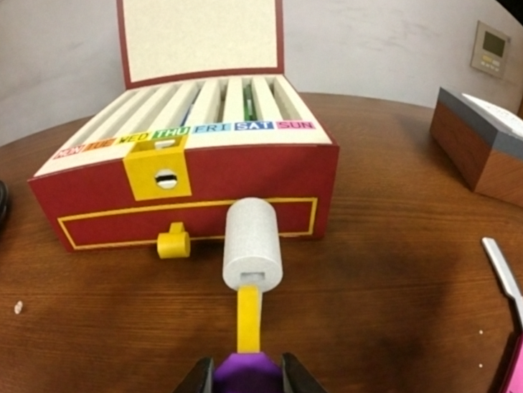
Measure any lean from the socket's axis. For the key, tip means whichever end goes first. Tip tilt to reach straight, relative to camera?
13° away from the camera.
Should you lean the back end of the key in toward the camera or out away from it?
toward
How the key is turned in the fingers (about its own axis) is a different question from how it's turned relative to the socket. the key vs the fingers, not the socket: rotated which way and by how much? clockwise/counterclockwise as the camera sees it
counterclockwise, 8°
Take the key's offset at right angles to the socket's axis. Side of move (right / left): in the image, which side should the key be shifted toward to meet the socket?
Right
